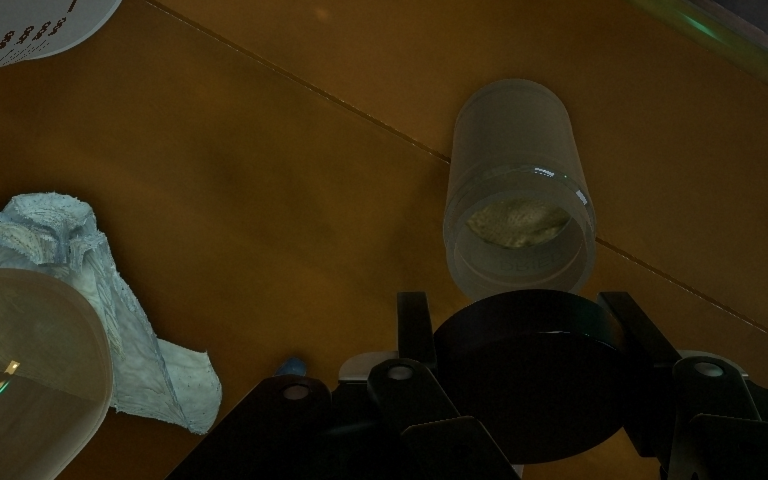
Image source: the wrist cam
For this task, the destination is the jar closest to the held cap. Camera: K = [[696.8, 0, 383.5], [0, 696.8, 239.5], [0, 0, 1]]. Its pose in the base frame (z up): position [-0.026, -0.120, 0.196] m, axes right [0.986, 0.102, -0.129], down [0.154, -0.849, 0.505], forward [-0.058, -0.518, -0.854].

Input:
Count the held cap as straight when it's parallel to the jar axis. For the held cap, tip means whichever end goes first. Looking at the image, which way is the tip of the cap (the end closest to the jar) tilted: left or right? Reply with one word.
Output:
left
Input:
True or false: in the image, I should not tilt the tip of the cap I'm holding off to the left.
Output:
True
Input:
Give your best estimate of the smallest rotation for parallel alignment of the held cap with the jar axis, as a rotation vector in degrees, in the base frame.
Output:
[-8, -8, 0]
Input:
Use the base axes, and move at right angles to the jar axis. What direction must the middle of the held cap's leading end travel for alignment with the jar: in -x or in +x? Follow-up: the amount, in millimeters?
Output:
0.2 mm -x
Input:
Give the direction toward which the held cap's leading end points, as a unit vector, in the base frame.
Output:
[-0.14, 0.14, -0.98]
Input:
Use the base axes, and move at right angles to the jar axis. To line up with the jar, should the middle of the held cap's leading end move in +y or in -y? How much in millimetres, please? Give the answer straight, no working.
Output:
4.7 mm +y
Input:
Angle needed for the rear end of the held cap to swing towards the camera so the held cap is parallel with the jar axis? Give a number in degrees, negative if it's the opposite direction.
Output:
10
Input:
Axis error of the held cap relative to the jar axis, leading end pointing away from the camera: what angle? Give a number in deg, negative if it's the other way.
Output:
-10
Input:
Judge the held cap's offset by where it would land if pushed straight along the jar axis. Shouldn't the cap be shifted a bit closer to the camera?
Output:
Yes
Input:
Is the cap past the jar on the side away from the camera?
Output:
Yes
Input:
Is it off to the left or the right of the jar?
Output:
left
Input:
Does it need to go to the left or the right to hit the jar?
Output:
right
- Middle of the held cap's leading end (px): (522, 361)
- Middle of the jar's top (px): (519, 255)
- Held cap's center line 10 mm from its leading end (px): (530, 397)
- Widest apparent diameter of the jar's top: 151 px
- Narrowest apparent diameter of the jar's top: 123 px
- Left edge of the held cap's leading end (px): (423, 372)
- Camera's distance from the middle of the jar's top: 18.6 cm
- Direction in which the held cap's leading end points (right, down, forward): [0.00, -0.63, 0.77]
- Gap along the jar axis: 36.7 mm
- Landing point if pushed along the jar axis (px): (517, 270)
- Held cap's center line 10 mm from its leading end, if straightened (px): (524, 392)
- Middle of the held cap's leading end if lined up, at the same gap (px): (526, 344)
